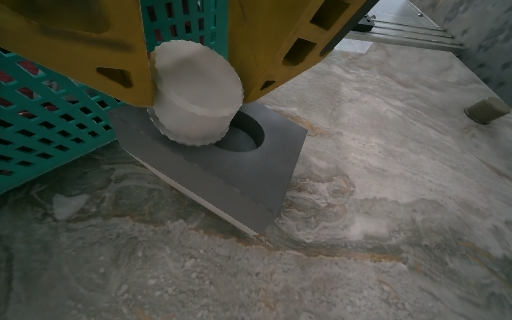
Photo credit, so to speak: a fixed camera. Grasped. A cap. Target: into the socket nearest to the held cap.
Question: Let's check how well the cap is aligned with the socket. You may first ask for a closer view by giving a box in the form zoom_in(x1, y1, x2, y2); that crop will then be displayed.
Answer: zoom_in(10, 0, 300, 290)
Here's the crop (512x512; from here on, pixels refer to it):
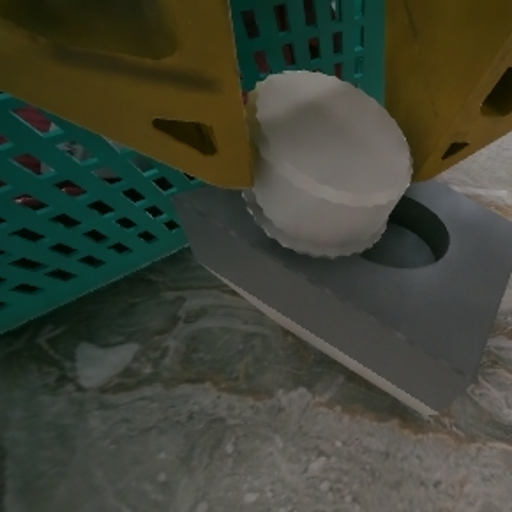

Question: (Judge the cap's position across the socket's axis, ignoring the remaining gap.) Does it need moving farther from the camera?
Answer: Yes.

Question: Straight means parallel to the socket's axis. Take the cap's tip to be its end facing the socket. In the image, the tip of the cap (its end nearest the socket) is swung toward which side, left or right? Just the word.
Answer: left

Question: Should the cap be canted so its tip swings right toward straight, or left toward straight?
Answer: Right

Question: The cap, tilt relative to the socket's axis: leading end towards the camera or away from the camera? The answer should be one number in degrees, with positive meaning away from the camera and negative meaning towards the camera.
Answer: 20

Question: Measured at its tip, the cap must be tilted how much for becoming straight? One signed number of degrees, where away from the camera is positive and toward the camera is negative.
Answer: -20°

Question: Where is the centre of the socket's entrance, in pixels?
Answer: (392, 223)

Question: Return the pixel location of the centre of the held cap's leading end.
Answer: (323, 198)

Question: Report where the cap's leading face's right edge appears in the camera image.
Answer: (387, 219)

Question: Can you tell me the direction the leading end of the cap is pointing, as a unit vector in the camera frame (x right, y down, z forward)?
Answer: [-0.50, 0.33, 0.80]

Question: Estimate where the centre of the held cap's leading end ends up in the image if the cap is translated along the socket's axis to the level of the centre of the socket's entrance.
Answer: (322, 219)

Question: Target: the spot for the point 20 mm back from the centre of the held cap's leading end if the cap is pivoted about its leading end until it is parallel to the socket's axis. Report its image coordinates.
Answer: (327, 108)
